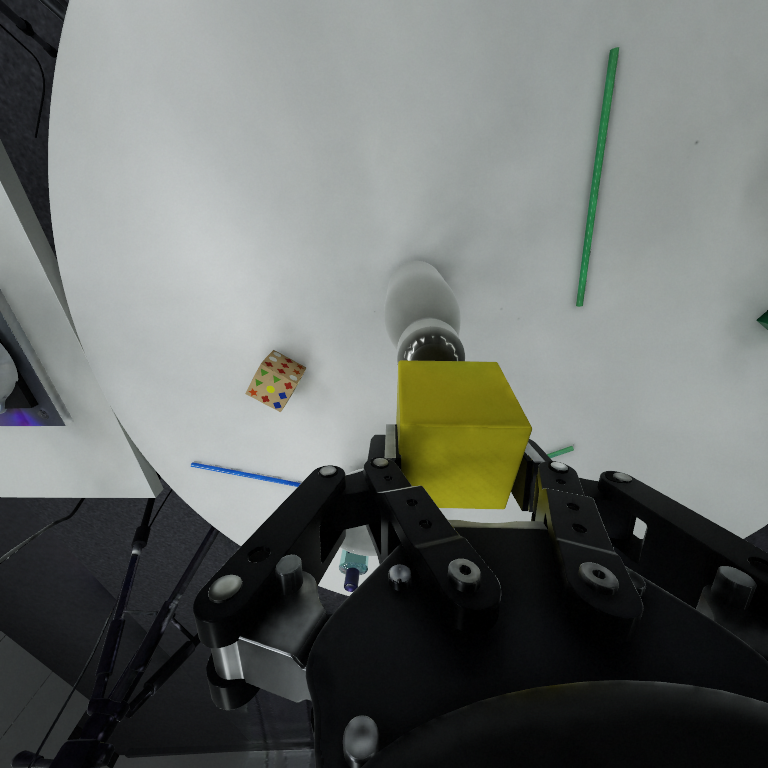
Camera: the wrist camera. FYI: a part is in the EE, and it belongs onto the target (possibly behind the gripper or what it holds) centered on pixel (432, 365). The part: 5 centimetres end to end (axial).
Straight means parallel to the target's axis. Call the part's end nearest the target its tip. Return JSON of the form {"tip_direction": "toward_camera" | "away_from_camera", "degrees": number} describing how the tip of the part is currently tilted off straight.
{"tip_direction": "toward_camera", "degrees": 7}
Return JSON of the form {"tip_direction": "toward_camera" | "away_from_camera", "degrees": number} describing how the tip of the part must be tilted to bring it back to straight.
{"tip_direction": "away_from_camera", "degrees": 7}
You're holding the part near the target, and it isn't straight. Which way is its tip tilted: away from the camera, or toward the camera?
toward
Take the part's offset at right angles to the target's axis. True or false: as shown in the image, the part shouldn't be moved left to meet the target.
False
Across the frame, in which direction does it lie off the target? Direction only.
right
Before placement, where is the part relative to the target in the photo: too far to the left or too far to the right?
It's too far to the right.
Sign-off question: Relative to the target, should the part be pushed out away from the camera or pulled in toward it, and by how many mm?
In toward the camera, 7.4 mm
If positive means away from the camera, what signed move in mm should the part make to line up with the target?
-7.4 mm
